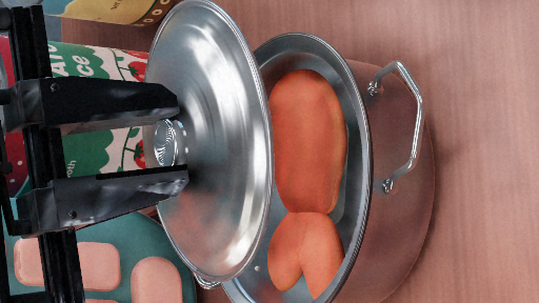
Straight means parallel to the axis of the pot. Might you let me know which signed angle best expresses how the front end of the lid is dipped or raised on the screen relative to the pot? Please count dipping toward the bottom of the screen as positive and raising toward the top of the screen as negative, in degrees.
-10°
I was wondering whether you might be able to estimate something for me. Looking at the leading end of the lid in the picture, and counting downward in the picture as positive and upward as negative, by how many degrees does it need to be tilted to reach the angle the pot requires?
+10°
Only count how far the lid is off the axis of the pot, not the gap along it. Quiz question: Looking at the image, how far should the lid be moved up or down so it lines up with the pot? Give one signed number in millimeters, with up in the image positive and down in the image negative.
-11.4 mm
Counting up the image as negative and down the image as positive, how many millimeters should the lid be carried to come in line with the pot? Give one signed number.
+11.4 mm
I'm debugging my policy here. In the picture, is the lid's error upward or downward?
Upward
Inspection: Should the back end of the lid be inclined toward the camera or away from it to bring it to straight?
The back end should be inclined 5° toward the camera.
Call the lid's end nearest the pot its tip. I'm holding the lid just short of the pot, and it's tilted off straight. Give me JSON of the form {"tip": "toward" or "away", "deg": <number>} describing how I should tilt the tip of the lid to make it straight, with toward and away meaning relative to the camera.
{"tip": "away", "deg": 5}
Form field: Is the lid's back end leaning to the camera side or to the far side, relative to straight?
The back end leans 5° to the far side.
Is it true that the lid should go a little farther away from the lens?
No
